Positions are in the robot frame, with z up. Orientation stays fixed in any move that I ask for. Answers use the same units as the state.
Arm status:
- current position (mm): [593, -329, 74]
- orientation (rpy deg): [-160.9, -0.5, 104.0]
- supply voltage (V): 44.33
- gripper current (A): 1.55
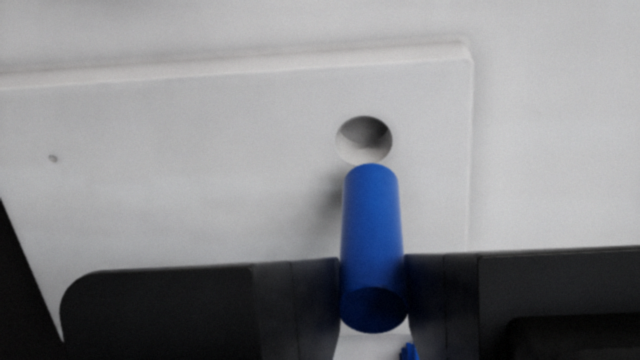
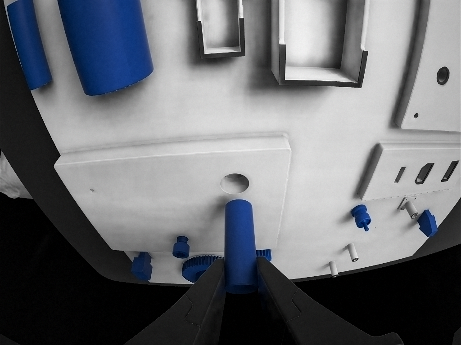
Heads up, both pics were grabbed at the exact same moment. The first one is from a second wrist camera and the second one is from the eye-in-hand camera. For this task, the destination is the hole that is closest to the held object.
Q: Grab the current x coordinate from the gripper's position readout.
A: 593 mm
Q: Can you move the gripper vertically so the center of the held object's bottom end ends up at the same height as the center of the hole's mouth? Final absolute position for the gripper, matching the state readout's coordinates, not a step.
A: [593, -329, 63]
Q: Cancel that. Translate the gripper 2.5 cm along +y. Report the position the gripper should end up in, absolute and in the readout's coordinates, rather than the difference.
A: [593, -304, 74]
